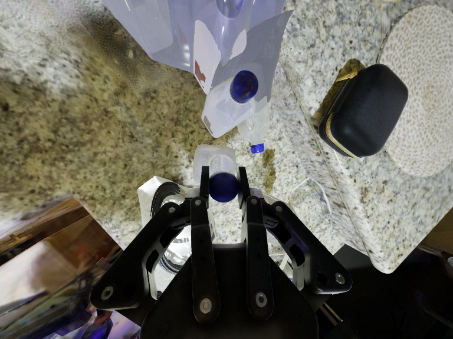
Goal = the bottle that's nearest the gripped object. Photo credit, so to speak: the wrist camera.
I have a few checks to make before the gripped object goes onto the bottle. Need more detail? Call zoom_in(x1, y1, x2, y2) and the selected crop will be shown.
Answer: zoom_in(170, 130, 270, 230)
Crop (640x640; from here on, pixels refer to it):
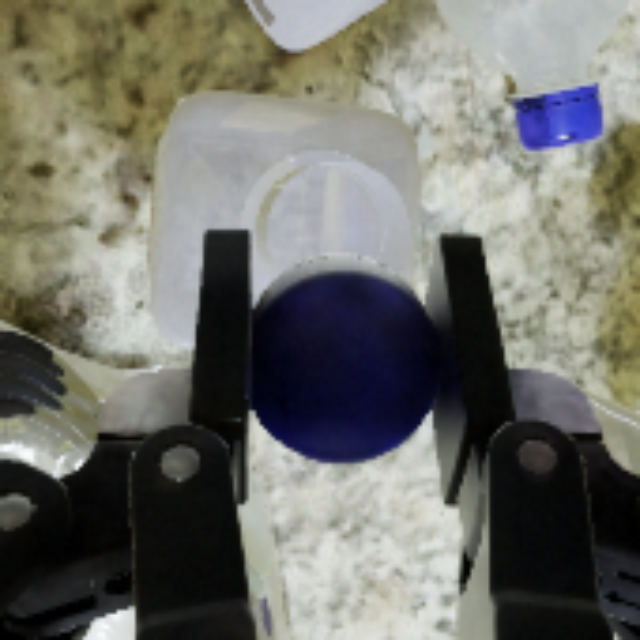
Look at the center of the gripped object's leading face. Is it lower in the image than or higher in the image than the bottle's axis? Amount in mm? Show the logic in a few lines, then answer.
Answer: Leading end at (337, 343), bottle at (340, 234)
Gap along the axis ≈ 9.1 mm
Pushed straight on, it lands at (326, 334)
Its miss has a component of 99.5 px toward the bottom of the picture
Scale that way ≈ 5.61 px/mm
Offset = 99.5 / 5.61 = 17.7 mm
Answer: 17.7 mm lower
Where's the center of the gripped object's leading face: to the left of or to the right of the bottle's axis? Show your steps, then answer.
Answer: Leading end at (337, 343), bottle at (340, 234)
Gap along the axis ≈ 9.1 mm
Pushed straight on, it lands at (326, 334)
Its miss has a component of 13.8 px left
Scale that way ≈ 5.51 px/mm
Offset = 13.8 / 5.51 = 2.5 mm
Answer: Left
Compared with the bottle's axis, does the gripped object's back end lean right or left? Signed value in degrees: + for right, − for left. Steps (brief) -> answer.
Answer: Leading end at (337, 343)
20 mm back along its center line: (344, 379)
If it were straight, that would be at (367, 366)
The difference has a component of 22.5 px left
At about 6.64 px/mm, that's 22.5 / 6.64 = 3.4 mm
Its back end leans asin(3.4 / 20) = 10° that way, so its leading end points right
Answer: -10
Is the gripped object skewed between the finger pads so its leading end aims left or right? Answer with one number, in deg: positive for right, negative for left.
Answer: +1
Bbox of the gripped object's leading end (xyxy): [245, 252, 427, 430]
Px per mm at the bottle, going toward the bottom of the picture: 5.6
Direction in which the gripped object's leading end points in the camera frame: [-0.08, -0.17, 0.98]
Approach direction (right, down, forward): [-0.25, -0.07, 0.97]
